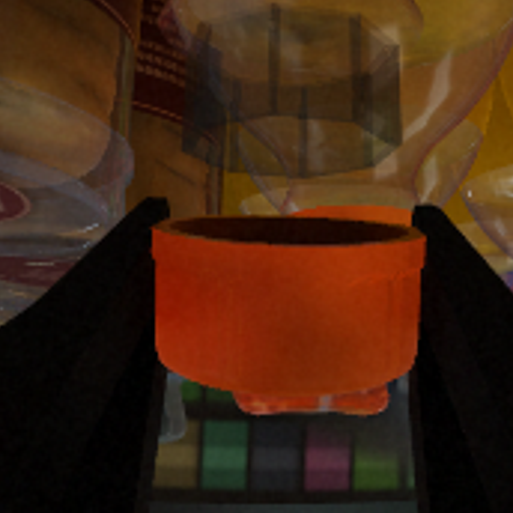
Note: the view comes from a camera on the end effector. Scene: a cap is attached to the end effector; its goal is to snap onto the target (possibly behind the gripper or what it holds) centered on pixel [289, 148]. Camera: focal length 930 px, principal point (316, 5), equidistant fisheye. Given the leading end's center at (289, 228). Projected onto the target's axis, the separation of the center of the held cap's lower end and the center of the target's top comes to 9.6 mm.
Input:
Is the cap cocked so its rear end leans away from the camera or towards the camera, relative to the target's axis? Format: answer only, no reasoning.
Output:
away
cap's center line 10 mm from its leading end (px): (287, 313)
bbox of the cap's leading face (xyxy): [151, 215, 427, 246]
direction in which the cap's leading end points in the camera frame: [0.03, -0.99, 0.13]
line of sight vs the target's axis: 72°
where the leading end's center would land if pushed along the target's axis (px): (290, 149)
